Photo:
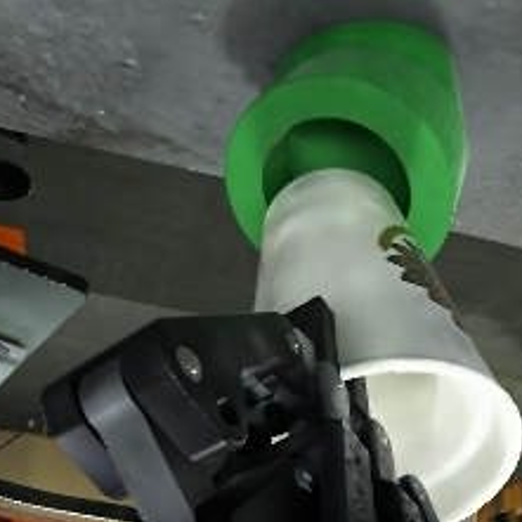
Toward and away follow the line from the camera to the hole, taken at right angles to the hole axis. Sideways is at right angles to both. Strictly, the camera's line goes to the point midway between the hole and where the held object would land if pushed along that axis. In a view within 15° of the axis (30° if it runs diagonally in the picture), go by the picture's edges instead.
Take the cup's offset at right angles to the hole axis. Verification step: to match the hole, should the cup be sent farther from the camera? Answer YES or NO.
NO

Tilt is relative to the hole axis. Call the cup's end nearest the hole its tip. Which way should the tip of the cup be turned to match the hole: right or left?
Right

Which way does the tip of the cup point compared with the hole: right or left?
Left

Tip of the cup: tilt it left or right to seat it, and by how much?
Right by 21°

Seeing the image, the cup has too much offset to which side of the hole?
The right

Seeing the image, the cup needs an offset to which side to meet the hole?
The left

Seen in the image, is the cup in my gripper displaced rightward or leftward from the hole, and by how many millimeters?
Rightward, 8 mm
